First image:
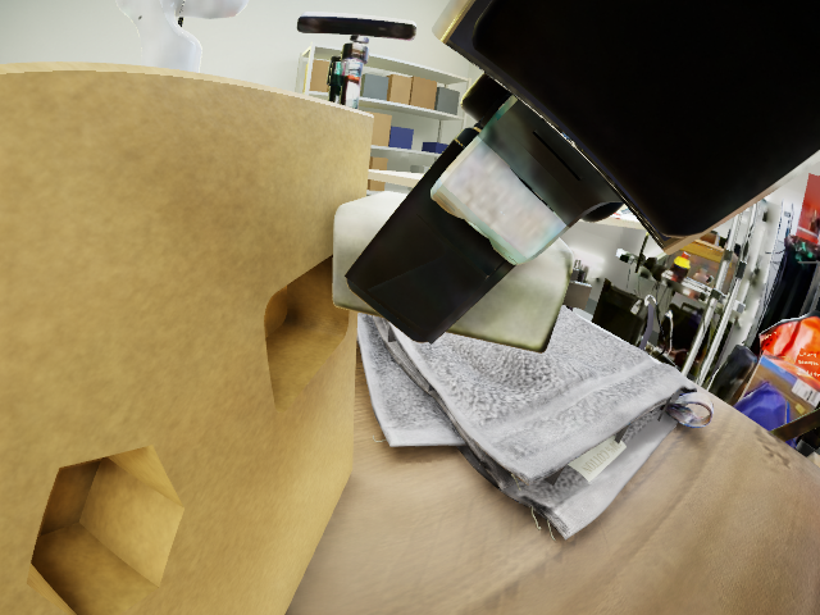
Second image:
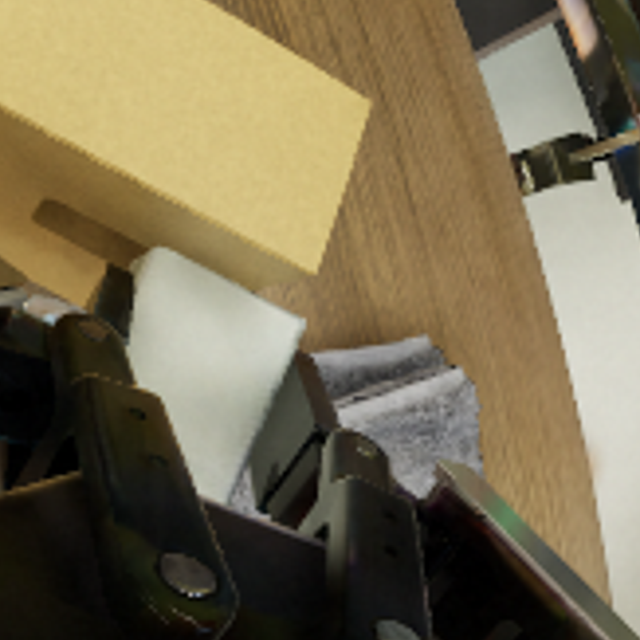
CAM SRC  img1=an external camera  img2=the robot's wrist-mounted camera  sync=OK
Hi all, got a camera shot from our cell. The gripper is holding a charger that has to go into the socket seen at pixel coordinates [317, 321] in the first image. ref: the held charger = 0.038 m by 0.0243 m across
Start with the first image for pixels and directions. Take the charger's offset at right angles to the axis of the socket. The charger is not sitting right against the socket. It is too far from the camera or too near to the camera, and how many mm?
Too far from the camera, by 16 mm.
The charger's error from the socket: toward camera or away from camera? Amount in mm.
Away from camera, 16 mm.
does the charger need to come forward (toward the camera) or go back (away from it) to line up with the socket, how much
forward, 16 mm
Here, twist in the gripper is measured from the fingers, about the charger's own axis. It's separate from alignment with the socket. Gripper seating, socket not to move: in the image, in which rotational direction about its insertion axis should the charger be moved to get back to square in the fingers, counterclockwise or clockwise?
Counterclockwise
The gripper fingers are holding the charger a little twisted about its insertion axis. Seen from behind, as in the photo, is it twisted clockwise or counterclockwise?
Clockwise
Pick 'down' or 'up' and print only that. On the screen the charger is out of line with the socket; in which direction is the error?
up
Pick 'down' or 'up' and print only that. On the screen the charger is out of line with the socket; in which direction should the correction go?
down
